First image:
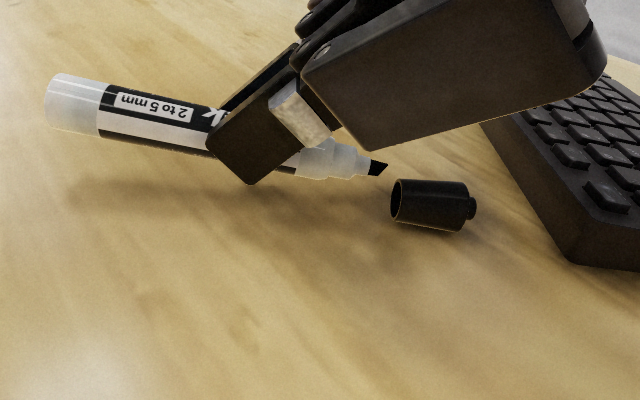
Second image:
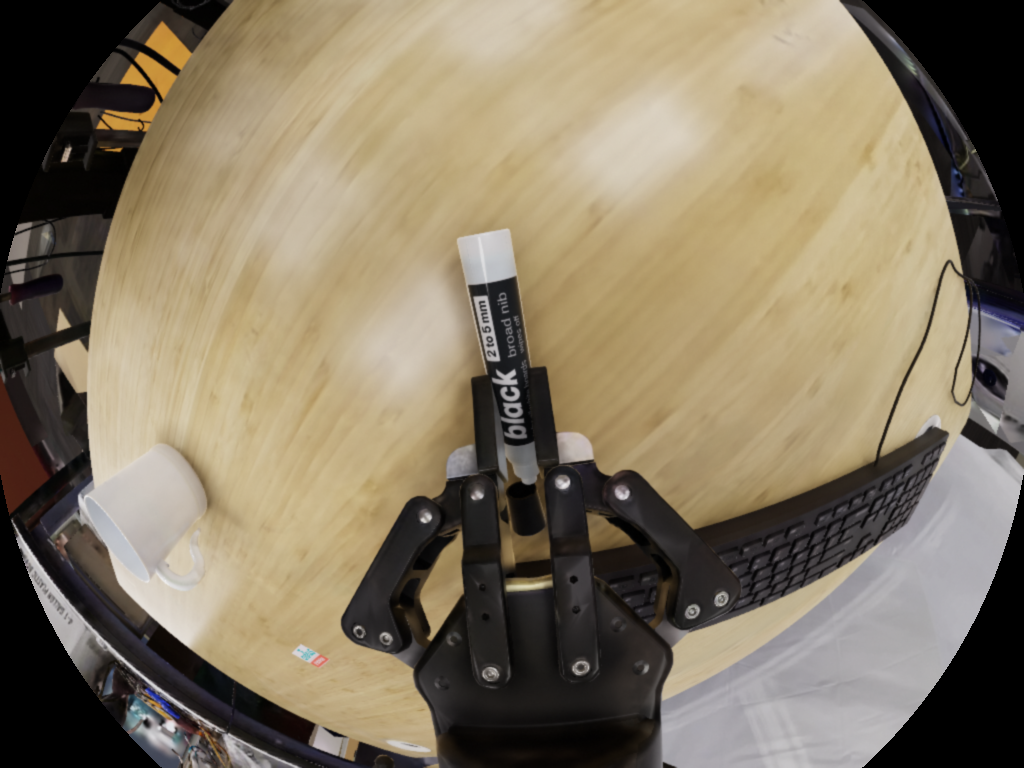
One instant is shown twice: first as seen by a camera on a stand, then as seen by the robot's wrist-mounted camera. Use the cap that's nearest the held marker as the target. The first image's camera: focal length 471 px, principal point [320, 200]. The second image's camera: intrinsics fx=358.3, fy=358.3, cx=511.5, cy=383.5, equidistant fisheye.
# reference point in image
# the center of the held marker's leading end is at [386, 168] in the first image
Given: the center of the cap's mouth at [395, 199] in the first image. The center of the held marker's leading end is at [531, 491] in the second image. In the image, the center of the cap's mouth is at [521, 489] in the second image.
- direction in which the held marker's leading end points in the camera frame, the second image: [0.17, 0.89, 0.42]
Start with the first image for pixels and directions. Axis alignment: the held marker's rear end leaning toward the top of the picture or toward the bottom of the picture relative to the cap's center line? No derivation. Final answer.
up
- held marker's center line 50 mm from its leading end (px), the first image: [247, 138]
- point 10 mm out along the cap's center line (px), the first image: [368, 196]
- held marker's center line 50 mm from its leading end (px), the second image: [514, 397]
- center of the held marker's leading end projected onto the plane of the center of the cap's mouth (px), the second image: [533, 499]
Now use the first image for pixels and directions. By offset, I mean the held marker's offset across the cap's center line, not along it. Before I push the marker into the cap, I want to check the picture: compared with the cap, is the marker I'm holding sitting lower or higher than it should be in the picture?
higher
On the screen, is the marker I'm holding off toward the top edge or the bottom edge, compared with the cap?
top
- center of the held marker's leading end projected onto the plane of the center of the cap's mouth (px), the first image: [399, 169]
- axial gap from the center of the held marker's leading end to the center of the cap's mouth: 4.7 mm
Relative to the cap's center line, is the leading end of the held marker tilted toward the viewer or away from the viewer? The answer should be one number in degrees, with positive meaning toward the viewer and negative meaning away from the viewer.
-1
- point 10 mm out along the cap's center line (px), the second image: [517, 473]
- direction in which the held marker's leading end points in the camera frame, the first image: [0.97, 0.19, 0.13]
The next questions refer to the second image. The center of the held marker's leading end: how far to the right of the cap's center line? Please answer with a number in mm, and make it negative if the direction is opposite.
4.8
